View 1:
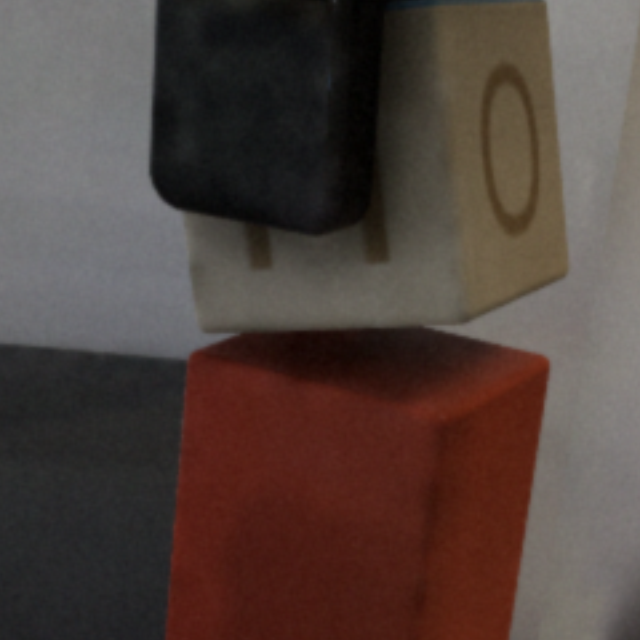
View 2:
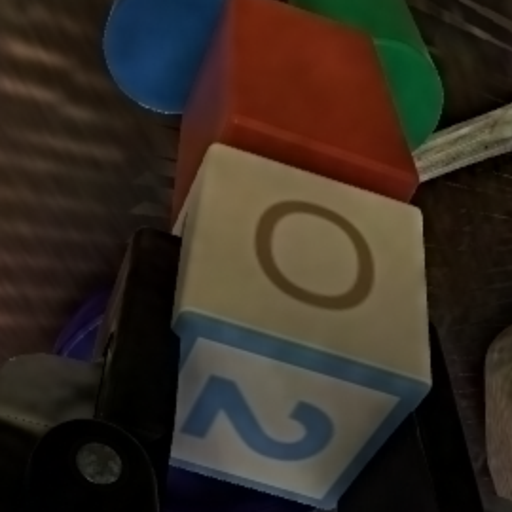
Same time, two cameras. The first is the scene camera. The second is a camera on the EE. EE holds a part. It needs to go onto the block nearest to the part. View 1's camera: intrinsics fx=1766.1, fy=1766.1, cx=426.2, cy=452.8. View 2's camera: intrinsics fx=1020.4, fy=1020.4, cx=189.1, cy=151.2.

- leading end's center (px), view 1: (390, 306)
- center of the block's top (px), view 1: (376, 352)
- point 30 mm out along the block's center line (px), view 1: (410, 66)
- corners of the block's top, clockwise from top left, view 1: (181, 348), (319, 298), (556, 355), (446, 417)
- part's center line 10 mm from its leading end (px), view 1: (380, 211)
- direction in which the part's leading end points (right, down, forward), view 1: [0.10, 0.97, 0.22]
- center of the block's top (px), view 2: (289, 230)
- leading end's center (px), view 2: (279, 243)
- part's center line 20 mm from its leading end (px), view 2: (269, 354)
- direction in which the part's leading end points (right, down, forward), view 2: [0.13, -0.65, 0.75]
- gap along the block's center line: 4.8 mm
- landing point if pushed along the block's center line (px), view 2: (278, 226)
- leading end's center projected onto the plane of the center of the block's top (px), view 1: (385, 349)

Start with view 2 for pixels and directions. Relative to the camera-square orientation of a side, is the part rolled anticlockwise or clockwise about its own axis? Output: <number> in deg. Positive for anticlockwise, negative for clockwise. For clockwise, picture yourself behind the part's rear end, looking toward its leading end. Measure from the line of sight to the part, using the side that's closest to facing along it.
-16.8

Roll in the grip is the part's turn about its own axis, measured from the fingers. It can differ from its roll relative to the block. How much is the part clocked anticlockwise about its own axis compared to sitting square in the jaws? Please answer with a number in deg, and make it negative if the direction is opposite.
+1.7

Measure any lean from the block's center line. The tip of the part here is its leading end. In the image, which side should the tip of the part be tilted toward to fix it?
Left

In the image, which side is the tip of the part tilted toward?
Right

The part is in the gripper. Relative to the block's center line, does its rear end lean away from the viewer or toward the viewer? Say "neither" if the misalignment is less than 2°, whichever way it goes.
away

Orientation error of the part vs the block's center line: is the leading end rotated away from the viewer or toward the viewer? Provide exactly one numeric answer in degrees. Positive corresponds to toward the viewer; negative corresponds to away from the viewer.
+12.8

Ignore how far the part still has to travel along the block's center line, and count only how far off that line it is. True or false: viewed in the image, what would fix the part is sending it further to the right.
True

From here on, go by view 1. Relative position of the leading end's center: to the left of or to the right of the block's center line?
right

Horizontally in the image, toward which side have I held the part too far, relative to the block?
The right.
